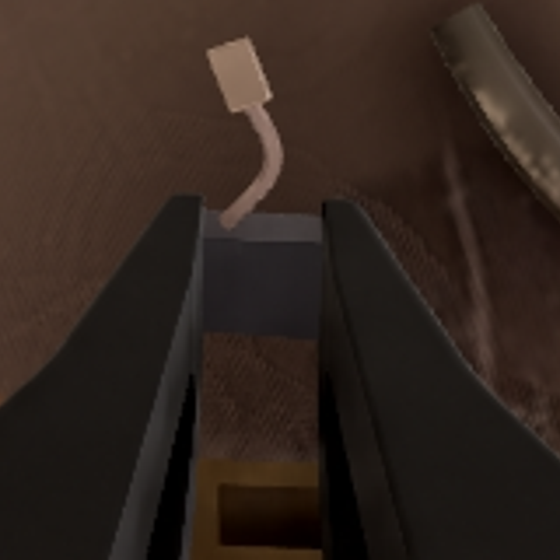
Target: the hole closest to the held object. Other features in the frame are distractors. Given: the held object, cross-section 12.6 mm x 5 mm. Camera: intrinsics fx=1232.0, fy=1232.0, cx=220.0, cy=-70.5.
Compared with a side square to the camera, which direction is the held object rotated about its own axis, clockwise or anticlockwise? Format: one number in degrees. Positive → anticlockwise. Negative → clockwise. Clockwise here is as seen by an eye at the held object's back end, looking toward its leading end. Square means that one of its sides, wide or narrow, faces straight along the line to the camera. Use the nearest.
-6

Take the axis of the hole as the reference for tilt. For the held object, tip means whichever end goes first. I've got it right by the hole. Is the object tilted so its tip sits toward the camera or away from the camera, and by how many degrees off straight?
Tip toward the camera, 4°

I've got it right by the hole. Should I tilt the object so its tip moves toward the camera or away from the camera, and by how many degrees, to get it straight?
Tip away from the camera, 4°

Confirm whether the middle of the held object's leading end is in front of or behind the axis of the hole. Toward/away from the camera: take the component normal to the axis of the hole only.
behind

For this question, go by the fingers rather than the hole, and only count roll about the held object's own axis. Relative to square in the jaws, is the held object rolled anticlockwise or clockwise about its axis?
clockwise

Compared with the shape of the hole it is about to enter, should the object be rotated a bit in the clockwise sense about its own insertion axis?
No
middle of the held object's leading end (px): [261, 322]
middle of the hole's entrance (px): [292, 516]
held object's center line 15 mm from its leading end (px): [259, 177]
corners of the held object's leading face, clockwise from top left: [200, 302], [329, 310], [326, 342], [191, 334]
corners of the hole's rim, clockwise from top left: [217, 483], [368, 489], [372, 551], [212, 545]
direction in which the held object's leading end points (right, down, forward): [0.02, 0.96, 0.29]
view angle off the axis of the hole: 44 degrees
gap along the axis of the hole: 21.6 mm
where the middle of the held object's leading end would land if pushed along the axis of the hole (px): [260, 502]
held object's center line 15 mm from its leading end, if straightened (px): [262, 182]
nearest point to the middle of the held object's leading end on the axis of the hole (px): [296, 335]
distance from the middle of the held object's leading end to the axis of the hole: 3.6 mm
